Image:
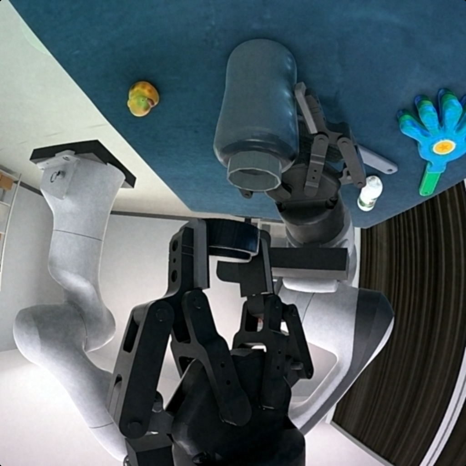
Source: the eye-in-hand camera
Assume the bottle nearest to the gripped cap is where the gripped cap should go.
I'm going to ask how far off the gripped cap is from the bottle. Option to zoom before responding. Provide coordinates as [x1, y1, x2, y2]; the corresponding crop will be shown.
[160, 130, 310, 280]
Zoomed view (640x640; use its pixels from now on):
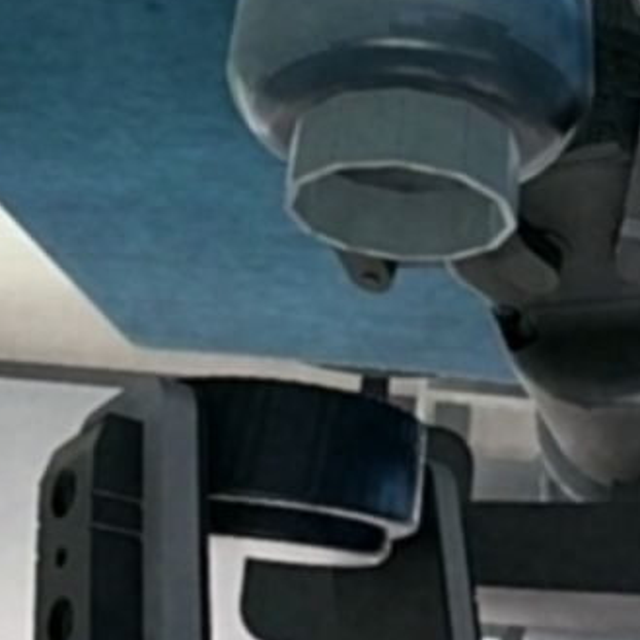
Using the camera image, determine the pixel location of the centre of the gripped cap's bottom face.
[283, 413]
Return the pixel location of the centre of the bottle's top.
[398, 215]
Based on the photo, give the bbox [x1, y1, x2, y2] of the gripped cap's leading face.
[141, 370, 426, 446]
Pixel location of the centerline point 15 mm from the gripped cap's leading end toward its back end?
[269, 515]
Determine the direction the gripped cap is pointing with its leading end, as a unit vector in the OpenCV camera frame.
[0.12, -0.97, 0.20]
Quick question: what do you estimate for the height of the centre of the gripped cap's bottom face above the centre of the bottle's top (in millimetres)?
32.2
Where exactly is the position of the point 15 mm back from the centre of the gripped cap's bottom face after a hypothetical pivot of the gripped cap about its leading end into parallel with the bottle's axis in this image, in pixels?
[270, 515]
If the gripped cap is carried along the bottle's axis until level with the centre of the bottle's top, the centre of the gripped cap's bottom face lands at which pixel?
[309, 210]
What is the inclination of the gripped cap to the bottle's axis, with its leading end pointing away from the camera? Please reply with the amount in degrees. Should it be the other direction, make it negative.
1
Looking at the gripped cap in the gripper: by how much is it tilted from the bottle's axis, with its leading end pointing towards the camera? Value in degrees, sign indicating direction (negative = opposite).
-1
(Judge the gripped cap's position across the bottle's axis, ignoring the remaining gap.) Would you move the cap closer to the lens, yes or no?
Yes
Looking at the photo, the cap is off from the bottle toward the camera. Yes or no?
No
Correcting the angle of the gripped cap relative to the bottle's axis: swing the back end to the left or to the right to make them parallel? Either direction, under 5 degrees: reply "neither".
neither
